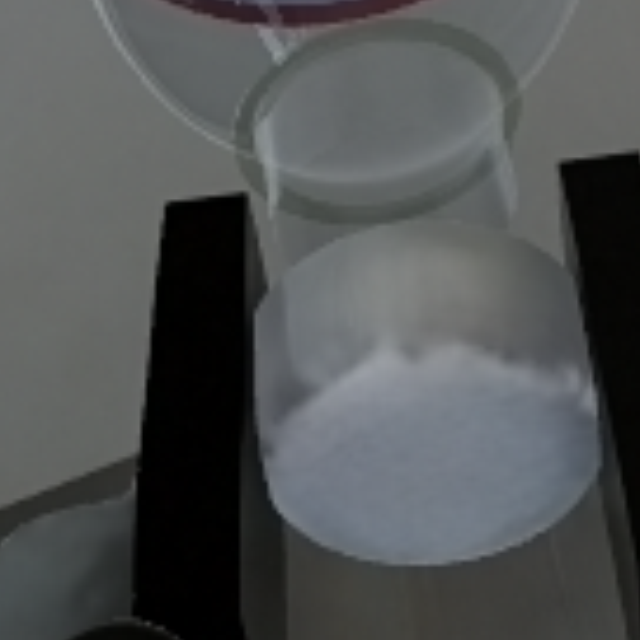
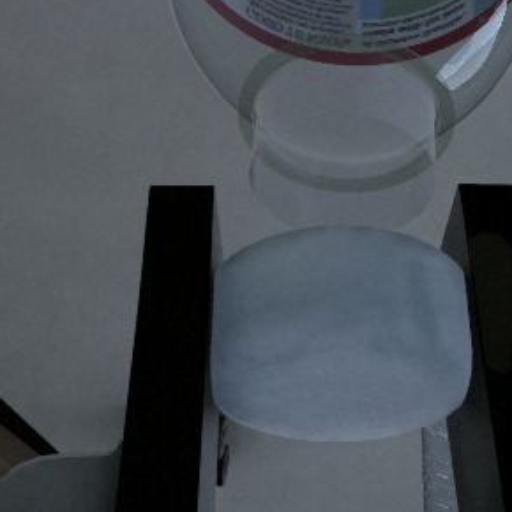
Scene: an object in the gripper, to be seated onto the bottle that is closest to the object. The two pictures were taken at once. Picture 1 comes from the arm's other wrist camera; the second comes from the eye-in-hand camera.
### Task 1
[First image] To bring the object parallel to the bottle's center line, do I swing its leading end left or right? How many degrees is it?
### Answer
Left, 4°
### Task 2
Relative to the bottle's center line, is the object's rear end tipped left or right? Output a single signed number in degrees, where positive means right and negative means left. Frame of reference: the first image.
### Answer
-4
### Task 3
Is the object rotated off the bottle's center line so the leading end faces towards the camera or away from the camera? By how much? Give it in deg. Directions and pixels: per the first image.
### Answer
Away, 5°
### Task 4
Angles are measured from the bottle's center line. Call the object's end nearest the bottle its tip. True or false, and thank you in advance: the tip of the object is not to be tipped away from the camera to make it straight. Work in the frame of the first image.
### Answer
True
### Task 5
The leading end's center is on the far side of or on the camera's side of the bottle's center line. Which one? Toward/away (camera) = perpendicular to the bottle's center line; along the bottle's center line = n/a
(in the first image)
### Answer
Camera's side
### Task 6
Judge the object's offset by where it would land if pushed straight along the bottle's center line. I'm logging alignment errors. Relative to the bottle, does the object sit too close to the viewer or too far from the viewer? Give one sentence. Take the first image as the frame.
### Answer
It sits too close to the viewer.
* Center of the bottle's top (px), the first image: (395, 213)
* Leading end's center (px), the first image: (419, 340)
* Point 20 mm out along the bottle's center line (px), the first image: (434, 409)
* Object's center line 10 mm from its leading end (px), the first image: (431, 444)
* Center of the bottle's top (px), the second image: (342, 180)
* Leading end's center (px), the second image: (336, 294)
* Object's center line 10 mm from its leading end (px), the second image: (339, 382)
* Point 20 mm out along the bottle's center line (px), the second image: (334, 325)
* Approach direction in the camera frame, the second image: [0.07, -0.71, 0.70]
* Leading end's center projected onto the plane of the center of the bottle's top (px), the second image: (342, 192)
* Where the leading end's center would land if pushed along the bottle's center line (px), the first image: (392, 198)
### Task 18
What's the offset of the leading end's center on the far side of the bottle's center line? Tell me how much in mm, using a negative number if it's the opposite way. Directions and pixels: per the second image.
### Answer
2.0
